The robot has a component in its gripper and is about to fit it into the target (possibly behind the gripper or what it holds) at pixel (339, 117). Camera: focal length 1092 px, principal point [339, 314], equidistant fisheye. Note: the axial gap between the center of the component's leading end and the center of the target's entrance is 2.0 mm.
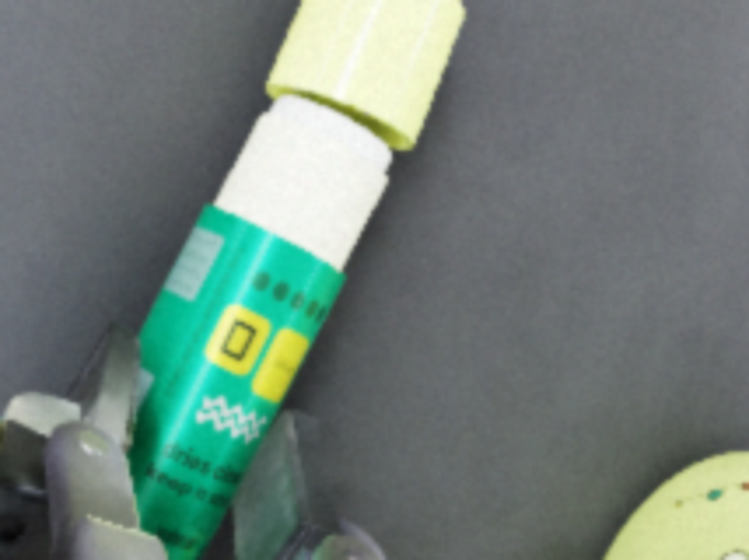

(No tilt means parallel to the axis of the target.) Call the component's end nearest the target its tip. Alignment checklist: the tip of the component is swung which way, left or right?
right

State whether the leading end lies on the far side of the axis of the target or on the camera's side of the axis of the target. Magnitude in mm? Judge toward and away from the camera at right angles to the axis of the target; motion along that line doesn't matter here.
Hard to tell from this view: somewhere between 14.0 mm to the camera's side and 2.0 mm to the far side. A closer look or another angle would help.
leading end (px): [335, 126]
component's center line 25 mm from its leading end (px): [275, 241]
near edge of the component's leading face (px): [341, 113]
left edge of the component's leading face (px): [278, 96]
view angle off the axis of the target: 79.1°
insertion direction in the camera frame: [0.37, -0.93, 0.02]
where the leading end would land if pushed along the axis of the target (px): [339, 116]
